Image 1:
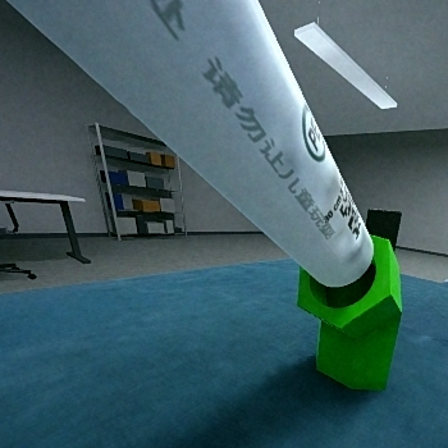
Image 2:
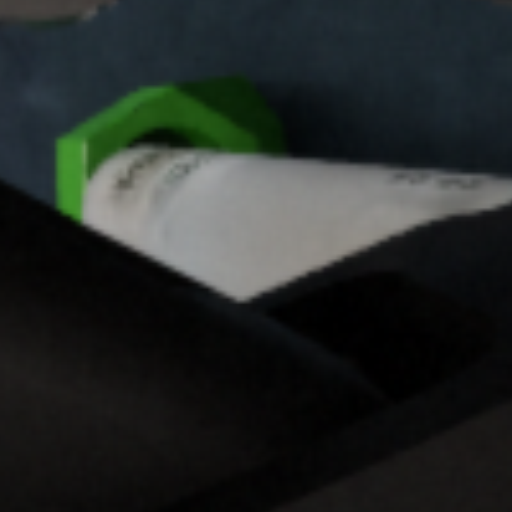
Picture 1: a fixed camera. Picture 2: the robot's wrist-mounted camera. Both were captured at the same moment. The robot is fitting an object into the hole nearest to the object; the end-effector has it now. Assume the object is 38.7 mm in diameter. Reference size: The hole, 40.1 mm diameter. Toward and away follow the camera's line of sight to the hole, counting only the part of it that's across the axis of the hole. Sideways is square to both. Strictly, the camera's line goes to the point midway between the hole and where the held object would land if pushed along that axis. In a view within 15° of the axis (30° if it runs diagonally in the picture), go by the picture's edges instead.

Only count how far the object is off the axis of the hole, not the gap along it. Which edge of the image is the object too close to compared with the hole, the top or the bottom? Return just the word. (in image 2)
bottom
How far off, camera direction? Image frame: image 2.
7.9 mm too close to the camera.
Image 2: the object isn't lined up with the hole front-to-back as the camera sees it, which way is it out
forward, toward the camera
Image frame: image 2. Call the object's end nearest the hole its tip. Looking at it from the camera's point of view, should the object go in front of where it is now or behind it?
behind
